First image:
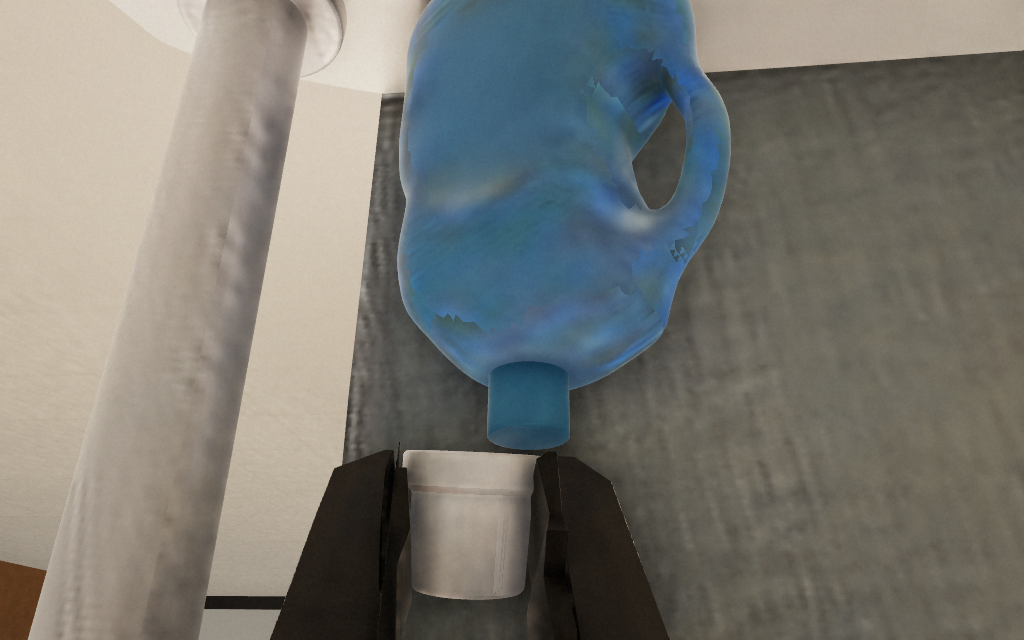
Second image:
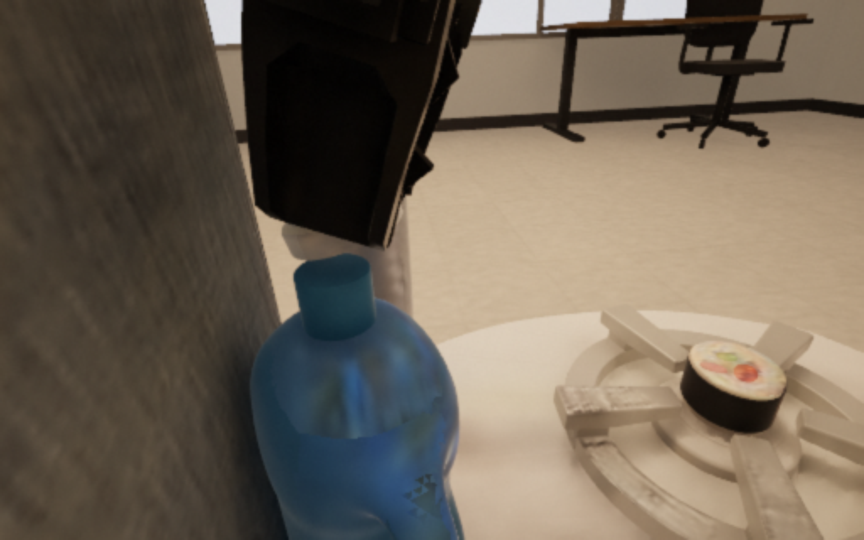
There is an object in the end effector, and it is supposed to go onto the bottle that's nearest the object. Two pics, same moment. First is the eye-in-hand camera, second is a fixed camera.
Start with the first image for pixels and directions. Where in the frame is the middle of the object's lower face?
(474, 453)
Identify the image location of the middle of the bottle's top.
(528, 438)
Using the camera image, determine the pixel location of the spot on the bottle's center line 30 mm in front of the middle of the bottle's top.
(527, 611)
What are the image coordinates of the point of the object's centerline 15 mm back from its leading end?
(470, 539)
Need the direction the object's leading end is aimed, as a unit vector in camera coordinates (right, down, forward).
[0.04, -0.98, 0.20]
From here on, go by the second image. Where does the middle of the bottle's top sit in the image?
(332, 268)
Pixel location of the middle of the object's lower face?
(348, 232)
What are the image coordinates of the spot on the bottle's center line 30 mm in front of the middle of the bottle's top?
(307, 111)
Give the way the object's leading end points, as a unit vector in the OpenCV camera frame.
[0.30, 0.86, 0.42]
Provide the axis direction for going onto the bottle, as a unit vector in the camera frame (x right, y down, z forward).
[0.03, 0.89, 0.46]
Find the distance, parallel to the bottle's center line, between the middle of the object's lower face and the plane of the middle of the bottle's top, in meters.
0.004 m
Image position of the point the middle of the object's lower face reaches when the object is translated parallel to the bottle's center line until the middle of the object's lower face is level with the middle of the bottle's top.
(350, 247)
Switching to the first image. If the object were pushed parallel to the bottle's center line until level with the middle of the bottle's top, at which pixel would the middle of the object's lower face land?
(475, 433)
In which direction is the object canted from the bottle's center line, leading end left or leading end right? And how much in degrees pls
1 degree right
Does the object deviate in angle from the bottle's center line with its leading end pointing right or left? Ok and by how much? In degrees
1 degree right
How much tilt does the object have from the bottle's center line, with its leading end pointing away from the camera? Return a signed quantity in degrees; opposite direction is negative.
-15
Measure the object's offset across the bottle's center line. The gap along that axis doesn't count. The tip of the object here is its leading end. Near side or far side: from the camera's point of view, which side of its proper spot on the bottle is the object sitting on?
Near side
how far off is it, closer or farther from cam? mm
closer, 2 mm
